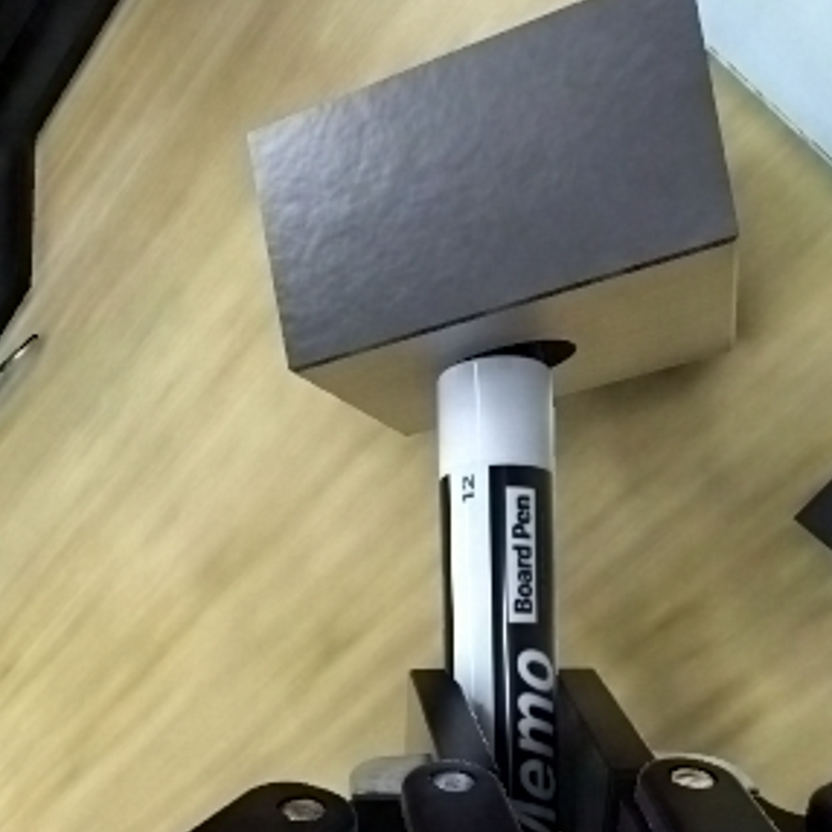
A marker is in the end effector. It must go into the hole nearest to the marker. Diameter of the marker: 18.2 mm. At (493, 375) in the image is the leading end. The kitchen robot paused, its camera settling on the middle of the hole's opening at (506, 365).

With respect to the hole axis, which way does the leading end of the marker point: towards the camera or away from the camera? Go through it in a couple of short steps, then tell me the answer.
If it were straight, the marker would be seen about 76° from end-on
It's seen about 69° from end-on
Its rear end leans 76 - 69 = 7° towards the camera, so its leading end points away from the camera
So: Away
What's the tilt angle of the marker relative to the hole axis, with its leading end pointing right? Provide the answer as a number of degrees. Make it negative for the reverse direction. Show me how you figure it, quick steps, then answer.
Leading end at (493, 375)
50 mm back along its center line: (500, 686)
If it were straight, that would be at (549, 683)
The difference has a component of 47.7 px left
At about 6.48 px/mm, that's 47.7 / 6.48 = 7.4 mm
Its rear end leans asin(7.4 / 50) = 9° that way, so its leading end points right
So: 9
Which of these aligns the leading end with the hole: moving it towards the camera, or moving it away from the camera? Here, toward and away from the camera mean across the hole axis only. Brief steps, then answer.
Leading end at (493, 375), hole at (506, 365)
Gap along the axis ≈ 2.3 mm
Pushed straight in, it lands at (491, 361)
Its miss has a component of 6.7 px towards the camera
Scale that way ≈ 1.61 px/mm
Offset = 6.7 / 1.61 = 4.2 mm
So: Away
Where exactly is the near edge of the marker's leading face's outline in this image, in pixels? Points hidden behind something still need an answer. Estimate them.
(490, 353)
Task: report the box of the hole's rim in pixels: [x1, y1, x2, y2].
[438, 339, 576, 387]
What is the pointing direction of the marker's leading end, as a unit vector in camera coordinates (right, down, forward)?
[0.00, -1.00, 0.10]
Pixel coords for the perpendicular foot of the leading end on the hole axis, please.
(509, 378)
